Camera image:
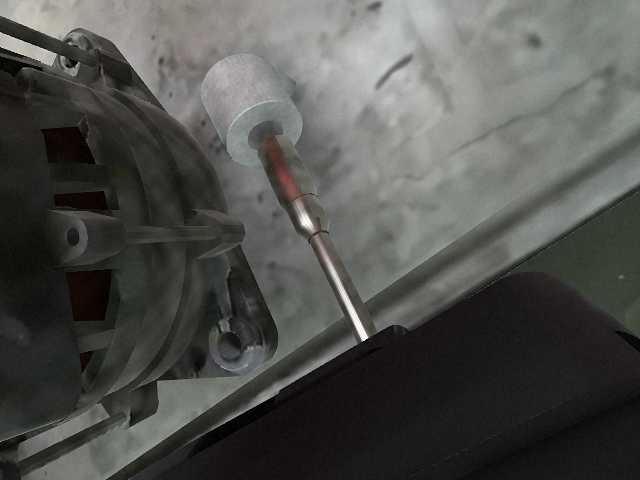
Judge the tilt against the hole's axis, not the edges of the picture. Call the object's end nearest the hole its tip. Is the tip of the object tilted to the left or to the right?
The tip is tilted to the right.
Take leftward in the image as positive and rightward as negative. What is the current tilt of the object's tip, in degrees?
-3°
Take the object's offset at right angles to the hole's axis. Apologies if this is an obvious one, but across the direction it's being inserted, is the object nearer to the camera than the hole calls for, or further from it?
nearer
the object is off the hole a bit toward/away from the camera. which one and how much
toward, 2 mm
